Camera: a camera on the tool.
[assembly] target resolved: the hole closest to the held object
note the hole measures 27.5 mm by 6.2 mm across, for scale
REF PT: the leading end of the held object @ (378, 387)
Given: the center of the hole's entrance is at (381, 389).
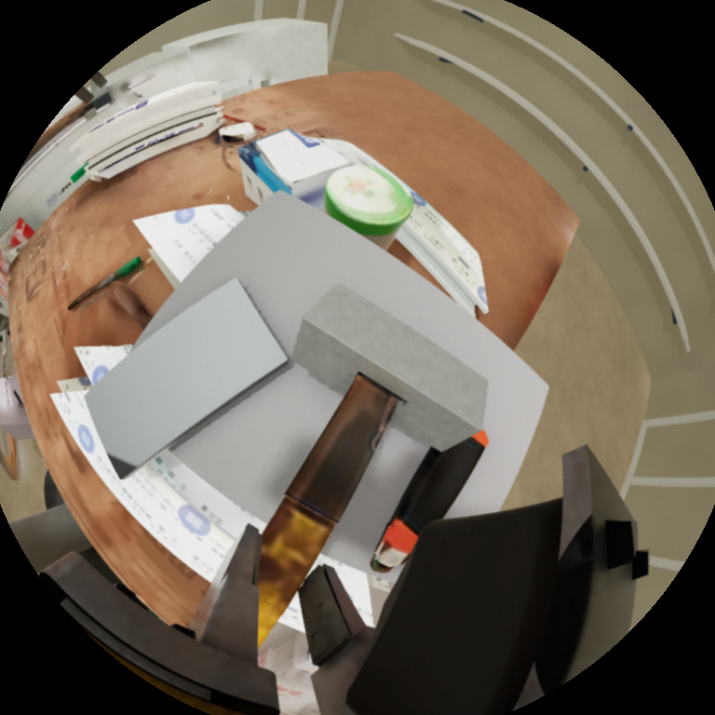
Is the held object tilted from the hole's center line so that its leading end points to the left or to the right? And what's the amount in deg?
right, 1°

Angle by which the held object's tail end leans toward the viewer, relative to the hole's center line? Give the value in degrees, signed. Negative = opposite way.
-5

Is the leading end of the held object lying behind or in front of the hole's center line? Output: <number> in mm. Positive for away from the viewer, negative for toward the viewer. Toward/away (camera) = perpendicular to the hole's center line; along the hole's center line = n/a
-2

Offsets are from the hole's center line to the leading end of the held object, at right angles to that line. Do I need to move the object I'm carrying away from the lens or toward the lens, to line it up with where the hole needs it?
I need to move it away from the lens.

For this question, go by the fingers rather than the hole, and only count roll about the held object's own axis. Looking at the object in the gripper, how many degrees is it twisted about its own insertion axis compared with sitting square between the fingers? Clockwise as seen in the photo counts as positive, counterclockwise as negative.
-9°

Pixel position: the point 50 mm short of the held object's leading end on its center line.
(326, 482)

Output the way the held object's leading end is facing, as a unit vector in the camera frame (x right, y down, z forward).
[0.43, -0.67, 0.60]

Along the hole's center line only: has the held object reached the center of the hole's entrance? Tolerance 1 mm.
yes

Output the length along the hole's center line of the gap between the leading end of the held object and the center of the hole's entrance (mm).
1 mm

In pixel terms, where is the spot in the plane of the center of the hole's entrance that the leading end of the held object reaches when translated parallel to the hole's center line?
(378, 386)
